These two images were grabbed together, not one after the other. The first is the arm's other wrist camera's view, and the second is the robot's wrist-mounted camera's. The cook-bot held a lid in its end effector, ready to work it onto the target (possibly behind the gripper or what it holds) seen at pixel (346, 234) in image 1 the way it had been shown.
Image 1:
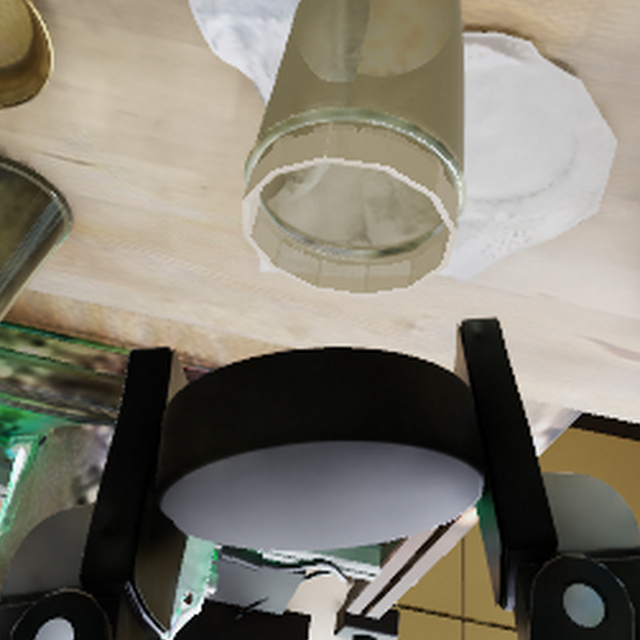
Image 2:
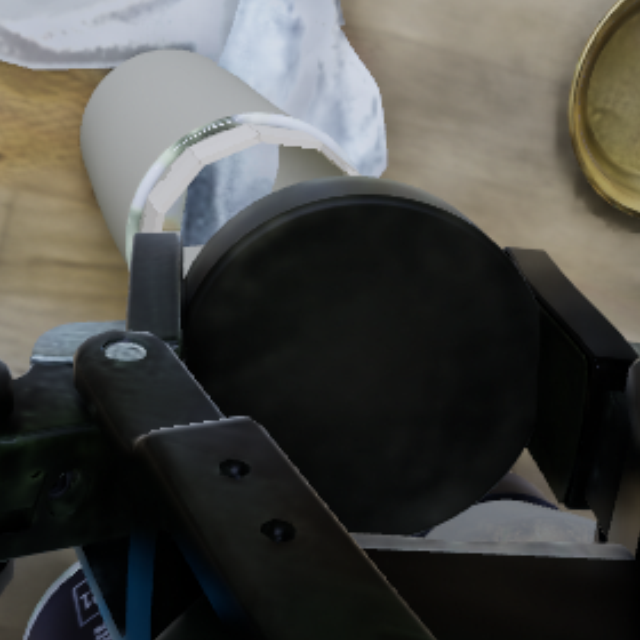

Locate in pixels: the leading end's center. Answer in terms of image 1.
(320, 418)
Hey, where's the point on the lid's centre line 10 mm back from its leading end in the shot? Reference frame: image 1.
(322, 482)
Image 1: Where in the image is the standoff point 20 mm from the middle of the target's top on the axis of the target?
(333, 318)
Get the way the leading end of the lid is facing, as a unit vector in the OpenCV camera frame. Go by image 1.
[-0.05, -0.71, 0.71]
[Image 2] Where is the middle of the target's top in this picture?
(268, 255)
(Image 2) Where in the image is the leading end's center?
(343, 342)
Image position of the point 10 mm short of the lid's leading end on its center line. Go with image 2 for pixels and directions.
(356, 368)
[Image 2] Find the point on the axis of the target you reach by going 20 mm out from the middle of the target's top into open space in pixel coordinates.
(304, 293)
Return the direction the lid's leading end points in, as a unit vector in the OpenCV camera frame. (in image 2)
[0.01, -0.21, 0.98]
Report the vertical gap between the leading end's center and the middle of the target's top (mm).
39.3
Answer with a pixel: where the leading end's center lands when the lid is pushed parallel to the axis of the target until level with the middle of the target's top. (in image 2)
(265, 256)
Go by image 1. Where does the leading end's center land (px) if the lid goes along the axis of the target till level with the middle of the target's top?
(349, 233)
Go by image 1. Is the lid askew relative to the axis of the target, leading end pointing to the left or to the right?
left
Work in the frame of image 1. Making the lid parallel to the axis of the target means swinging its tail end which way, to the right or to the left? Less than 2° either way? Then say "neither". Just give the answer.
left
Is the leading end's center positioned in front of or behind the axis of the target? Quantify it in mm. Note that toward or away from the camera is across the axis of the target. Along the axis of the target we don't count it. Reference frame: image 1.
0.4 mm in front
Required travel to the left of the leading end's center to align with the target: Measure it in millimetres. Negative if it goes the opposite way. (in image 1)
0.5
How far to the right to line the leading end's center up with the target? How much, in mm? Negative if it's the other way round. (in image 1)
-0.5
